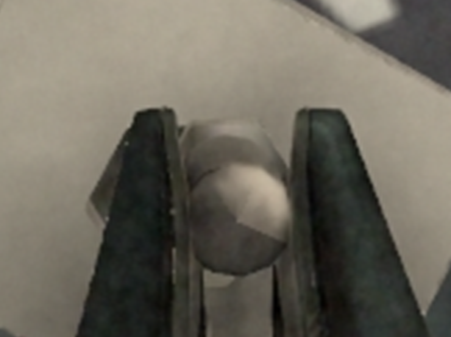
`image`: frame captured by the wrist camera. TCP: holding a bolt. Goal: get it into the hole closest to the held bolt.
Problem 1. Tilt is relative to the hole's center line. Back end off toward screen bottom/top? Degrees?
Toward screen bottom, 5.5°

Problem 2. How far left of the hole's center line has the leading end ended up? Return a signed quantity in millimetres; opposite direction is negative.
-4.0

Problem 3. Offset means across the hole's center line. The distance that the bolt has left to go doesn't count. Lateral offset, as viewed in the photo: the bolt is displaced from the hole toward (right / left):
Right

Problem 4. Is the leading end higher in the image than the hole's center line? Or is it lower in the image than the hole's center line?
higher

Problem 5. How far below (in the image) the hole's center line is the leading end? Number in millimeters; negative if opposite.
-3.5
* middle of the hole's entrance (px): (178, 206)
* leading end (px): (224, 173)
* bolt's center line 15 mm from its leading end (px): (233, 202)
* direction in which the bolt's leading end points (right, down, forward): [-0.07, -0.03, 1.00]

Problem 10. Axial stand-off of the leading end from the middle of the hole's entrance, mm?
Can't tell exactly when looking along the axis: probably 0 to 12 mm. A side view would settle it.
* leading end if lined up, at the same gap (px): (180, 213)
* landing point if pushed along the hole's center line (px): (220, 168)
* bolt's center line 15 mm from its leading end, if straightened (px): (233, 185)
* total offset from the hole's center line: 5.3 mm
